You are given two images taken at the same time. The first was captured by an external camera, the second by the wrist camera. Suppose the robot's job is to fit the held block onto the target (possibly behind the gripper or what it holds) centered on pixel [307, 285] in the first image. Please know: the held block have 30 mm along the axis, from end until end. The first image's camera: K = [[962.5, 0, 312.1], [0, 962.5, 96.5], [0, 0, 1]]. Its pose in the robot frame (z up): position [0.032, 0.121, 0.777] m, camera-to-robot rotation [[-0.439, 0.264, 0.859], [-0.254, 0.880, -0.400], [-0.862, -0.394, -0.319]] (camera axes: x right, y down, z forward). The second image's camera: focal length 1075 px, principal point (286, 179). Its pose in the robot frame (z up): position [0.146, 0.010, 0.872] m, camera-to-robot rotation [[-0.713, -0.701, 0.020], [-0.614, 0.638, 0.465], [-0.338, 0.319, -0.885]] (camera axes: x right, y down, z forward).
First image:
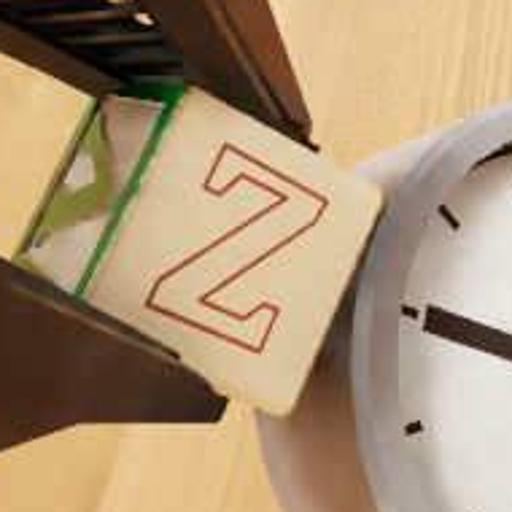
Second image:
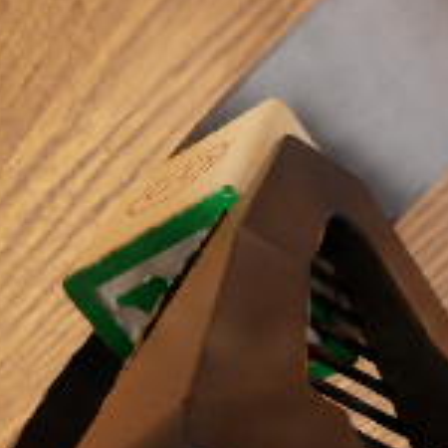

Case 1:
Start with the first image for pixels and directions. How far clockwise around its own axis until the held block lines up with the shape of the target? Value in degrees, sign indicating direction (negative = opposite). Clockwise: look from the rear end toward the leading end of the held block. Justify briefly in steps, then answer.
Across its leading end, its midline runs from (236, 384) to (329, 177)
Matched to the target, that would run from (251, 390) to (313, 177)
So it's rolled about 15° clockwise
=> -15
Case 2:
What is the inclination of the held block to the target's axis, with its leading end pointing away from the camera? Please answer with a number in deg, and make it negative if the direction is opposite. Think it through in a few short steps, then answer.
If it were straight, the held block would be seen about 69° from end-on
It's seen about 59° from end-on
Its rear end leans 69 - 59 = 10° nearer to the camera, so its leading end points further from the camera
=> +10
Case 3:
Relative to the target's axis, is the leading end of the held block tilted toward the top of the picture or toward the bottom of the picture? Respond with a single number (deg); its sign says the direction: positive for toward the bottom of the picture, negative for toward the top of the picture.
+3
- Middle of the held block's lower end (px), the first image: (283, 278)
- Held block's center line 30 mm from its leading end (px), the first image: (84, 187)
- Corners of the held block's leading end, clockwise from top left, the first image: (277, 165), (391, 192), (291, 423), (191, 352)
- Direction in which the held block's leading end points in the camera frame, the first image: [0.76, 0.45, 0.47]
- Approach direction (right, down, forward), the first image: [0.86, 0.39, 0.32]
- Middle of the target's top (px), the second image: (266, 203)
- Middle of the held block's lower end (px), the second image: (257, 214)
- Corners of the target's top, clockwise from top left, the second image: (225, 93), (376, 241), (304, 308), (161, 166)
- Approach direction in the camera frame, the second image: [0.34, -0.32, 0.89]
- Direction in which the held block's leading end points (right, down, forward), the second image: [0.19, -0.44, 0.88]
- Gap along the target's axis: 3.7 mm
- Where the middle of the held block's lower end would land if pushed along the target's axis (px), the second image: (266, 206)
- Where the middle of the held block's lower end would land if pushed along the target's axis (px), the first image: (308, 288)
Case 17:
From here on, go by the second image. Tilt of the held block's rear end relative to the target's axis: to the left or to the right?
Right
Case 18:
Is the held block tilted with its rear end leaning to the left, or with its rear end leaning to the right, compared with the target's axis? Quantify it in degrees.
Right, 8°
